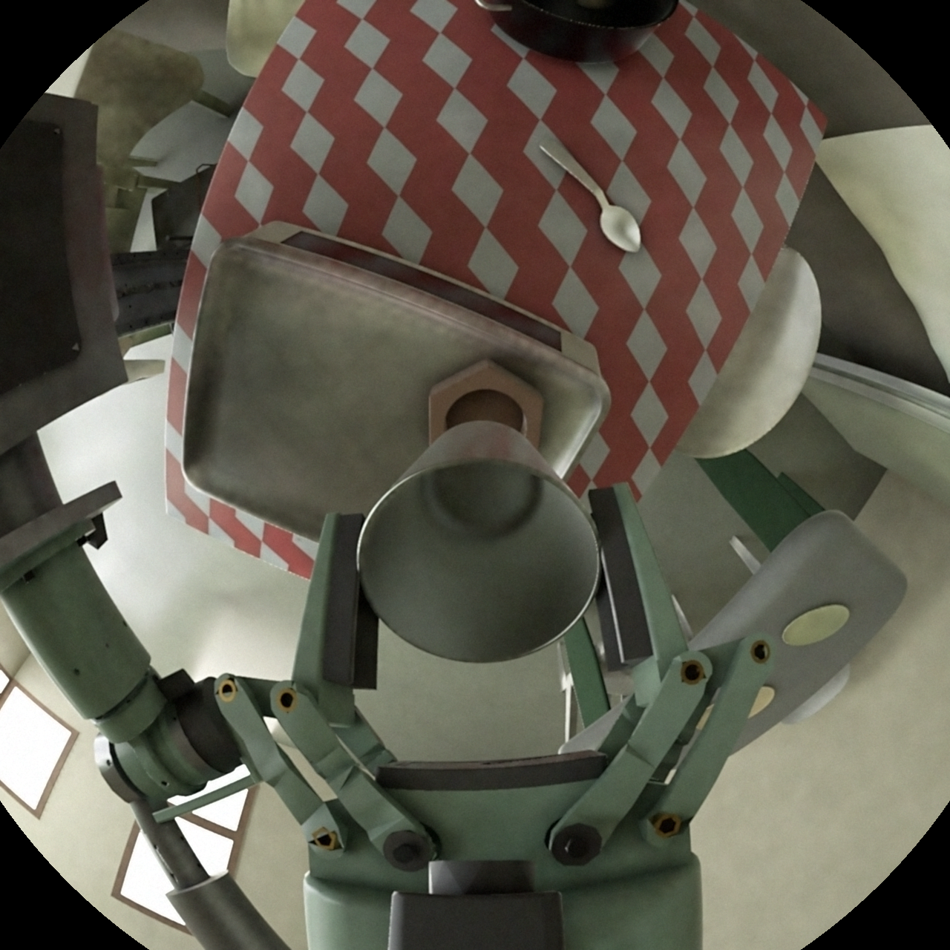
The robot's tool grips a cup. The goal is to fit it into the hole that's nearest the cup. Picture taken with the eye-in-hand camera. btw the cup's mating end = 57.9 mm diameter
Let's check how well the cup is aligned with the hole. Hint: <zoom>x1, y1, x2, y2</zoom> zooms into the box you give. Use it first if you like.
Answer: <zoom>220, 250, 640, 670</zoom>
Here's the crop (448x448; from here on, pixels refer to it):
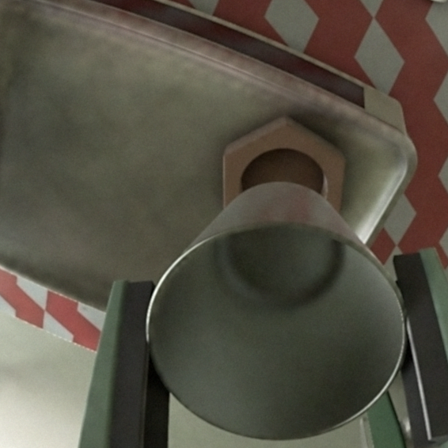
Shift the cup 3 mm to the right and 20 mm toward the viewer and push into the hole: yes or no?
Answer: No. That move goes the wrong way. Tilt the cup's rear end 8.6° away from the viewer, pivoting on its leading end. Shift the cup 3 mm to the right and 20 mm away from the viewer. Then guide it straight in.
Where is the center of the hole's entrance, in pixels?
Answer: [283, 190]
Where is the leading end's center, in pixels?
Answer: [279, 245]
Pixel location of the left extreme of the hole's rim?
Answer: [238, 193]
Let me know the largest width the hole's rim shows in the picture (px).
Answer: 89
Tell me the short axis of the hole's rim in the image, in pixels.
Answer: 82
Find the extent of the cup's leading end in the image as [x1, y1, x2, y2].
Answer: [214, 181, 344, 303]
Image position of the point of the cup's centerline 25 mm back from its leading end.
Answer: [279, 270]
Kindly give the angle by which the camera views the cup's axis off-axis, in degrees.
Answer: 20.7
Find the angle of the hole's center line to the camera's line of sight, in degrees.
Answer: 21.7
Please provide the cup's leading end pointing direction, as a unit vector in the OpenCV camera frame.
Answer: [0.03, -0.34, 0.94]
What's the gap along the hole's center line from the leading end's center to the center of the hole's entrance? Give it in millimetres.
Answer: 112 mm
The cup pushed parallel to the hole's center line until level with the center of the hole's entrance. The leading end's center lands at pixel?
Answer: [276, 162]
